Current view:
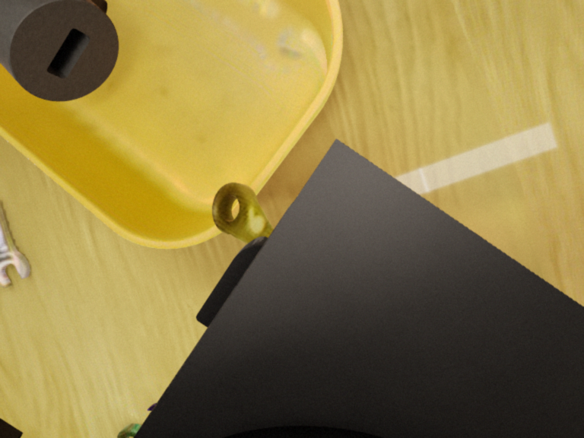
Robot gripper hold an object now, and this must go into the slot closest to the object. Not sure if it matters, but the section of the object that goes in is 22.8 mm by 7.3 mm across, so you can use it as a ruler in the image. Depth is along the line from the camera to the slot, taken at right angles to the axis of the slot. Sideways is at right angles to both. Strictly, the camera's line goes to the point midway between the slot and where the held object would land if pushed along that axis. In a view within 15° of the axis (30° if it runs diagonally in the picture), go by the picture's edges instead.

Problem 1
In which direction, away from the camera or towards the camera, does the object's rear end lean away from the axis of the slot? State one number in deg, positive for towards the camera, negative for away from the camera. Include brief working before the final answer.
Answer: Leading end at [220, 194]
20 mm back along its center line: [246, 220]
If it were straight, that would be at [250, 223]
The difference has a component of 4.0 px towards the camera
At about 0.85 px/mm, that's 4.0 / 0.85 = 4.7 mm
Its rear end leans asin(4.7 / 20) = 14° that way, so its leading end points away from the camera
Answer: 14
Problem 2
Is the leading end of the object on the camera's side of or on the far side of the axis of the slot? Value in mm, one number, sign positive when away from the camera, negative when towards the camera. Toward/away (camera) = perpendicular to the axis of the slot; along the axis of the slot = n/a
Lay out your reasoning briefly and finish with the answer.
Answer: Leading end at [220, 194], slot at [69, 54]
Gap along the axis ≈ 123.1 mm
Pushed straight in, it lands at [74, 50]
Its miss has a component of 0.7 px away from the camera
Scale that way ≈ 1.71 px/mm
Offset = 0.7 / 1.71 = 0.4 mm
Answer: 0.4
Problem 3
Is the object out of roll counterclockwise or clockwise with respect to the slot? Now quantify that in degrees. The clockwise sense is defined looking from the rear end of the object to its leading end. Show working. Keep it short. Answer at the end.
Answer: Across its leading end, its midline runs from [215, 205] to [226, 184]
Matched to the slot, that would run from [213, 204] to [227, 184]
So it's rolled about 9° counterclockwise
Answer: 9° counterclockwise
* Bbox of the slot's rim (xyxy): [45, 27, 91, 79]
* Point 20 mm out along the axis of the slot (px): [89, 74]
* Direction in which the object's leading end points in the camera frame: [-0.64, -0.57, 0.52]
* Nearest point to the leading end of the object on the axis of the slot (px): [215, 199]
